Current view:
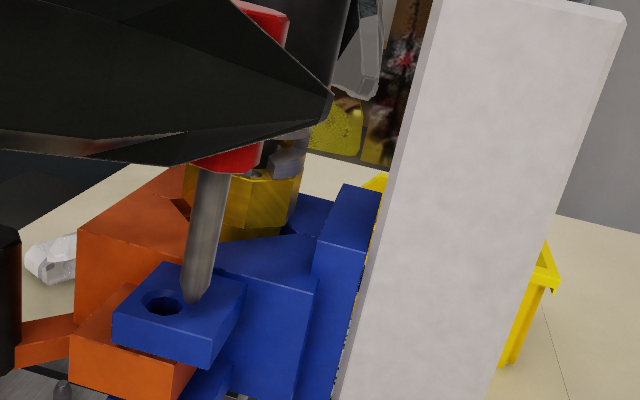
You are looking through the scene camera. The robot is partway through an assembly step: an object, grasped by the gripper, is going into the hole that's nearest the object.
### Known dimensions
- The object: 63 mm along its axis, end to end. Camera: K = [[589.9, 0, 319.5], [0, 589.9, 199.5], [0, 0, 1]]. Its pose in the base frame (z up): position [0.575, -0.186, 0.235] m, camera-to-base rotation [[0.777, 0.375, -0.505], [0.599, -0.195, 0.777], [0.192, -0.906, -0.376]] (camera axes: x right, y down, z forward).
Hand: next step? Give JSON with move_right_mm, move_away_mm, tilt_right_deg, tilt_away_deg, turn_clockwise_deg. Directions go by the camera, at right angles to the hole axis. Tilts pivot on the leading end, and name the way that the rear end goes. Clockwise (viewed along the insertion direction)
{"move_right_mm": -5.5, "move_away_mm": 1.3, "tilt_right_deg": -3, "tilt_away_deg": -1, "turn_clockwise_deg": 0}
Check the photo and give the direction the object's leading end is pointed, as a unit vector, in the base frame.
[-0.02, -0.05, -1.00]
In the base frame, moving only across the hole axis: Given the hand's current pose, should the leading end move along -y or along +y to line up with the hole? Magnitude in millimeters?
3.1 mm -y
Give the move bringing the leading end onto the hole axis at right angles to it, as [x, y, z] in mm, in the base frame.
[-4.7, -3.1, 0.0]
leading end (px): (190, 302)
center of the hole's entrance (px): (164, 302)
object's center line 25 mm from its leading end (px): (210, 197)
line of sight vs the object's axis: 57.3 degrees
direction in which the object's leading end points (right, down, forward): [-0.24, 0.91, 0.35]
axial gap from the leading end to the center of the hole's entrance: 1.2 mm
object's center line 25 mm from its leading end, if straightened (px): (204, 197)
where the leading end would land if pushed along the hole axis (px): (190, 307)
